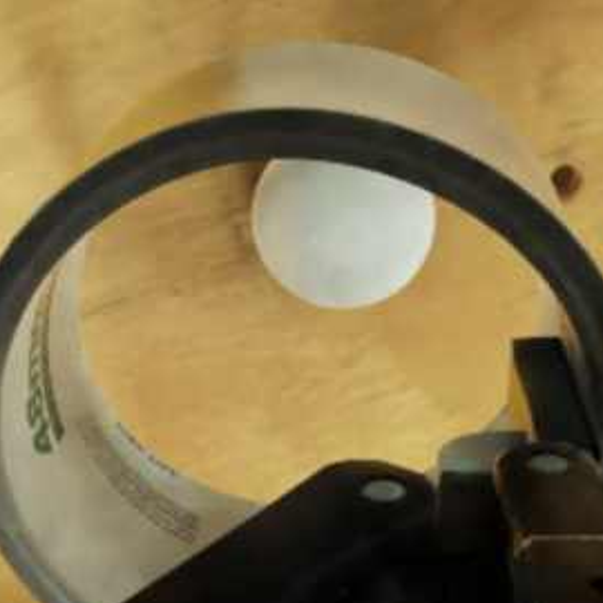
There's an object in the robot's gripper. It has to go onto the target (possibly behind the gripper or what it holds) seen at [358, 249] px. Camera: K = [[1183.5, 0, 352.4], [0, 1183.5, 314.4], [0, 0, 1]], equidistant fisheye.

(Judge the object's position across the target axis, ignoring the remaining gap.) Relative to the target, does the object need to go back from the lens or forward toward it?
Back from the lens, 12 mm.
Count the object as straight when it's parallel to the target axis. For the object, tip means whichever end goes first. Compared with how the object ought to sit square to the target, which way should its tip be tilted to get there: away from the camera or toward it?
Toward it
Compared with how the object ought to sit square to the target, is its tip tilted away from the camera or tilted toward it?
Away from the camera
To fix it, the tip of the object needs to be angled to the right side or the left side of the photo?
It needs to be angled to the left side.
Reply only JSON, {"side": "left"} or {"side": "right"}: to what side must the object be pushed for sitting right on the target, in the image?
{"side": "right"}
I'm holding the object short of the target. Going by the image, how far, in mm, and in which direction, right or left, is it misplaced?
13 mm, left
